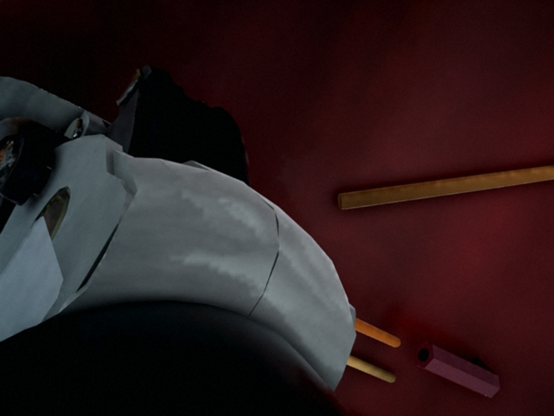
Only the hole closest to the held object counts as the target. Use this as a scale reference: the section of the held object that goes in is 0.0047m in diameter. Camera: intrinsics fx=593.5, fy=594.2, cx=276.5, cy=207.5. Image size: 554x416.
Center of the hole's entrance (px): [423, 354]
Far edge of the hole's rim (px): [418, 352]
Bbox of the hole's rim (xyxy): [417, 347, 429, 361]
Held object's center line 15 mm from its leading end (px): [376, 333]
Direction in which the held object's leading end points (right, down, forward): [0.73, 0.41, 0.55]
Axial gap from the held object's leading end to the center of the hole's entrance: 10.3 mm
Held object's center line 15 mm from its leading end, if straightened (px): [374, 332]
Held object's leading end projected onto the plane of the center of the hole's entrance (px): [413, 350]
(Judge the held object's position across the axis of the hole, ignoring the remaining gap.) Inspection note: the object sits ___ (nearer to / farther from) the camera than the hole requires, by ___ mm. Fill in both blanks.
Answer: Farther from, 6.6 mm
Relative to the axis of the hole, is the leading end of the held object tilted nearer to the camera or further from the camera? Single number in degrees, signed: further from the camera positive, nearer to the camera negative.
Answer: 5
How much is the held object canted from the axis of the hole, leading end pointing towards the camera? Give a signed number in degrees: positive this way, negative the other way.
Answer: -5
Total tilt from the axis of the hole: 5 degrees
